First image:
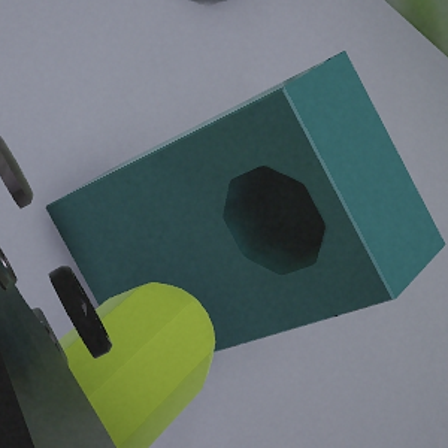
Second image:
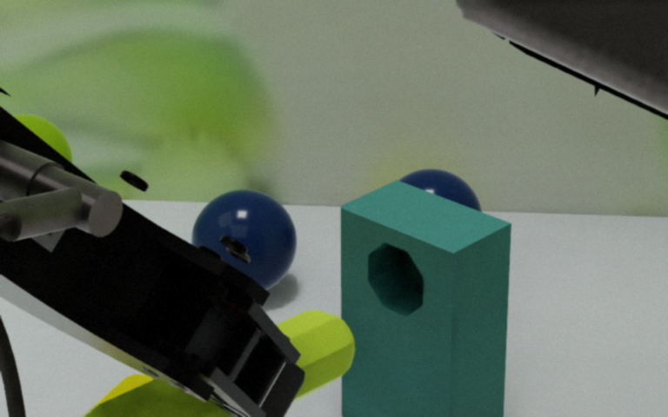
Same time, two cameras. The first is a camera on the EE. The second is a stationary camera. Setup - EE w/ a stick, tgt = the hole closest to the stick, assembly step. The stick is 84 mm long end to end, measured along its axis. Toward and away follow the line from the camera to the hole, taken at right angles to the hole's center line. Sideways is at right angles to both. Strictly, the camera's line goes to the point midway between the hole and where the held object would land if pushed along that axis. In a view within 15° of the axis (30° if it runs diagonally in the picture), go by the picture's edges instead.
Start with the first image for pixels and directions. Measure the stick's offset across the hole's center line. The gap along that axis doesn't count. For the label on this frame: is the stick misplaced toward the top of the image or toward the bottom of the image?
Bottom
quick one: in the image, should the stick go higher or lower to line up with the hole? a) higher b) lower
a
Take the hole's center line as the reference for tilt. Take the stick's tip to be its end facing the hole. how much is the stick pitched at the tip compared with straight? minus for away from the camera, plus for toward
-3°
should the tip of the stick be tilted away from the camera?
no
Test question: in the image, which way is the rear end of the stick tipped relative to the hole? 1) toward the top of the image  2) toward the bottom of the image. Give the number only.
2
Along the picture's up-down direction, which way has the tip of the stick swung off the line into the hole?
Upward
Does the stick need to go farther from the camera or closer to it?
Closer to the camera, by 5.7 mm.
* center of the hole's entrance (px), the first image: x=272, y=221
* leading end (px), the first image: x=176, y=323
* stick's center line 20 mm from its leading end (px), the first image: x=107, y=389
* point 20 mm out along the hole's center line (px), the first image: x=211, y=269
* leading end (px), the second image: x=335, y=339
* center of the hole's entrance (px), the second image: x=395, y=279
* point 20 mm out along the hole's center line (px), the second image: x=344, y=306
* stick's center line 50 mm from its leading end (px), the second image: x=196, y=405
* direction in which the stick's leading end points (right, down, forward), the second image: [0.66, -0.26, 0.70]
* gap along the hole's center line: 28.1 mm
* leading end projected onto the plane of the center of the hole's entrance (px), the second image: x=407, y=300
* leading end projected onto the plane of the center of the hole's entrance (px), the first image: x=264, y=251
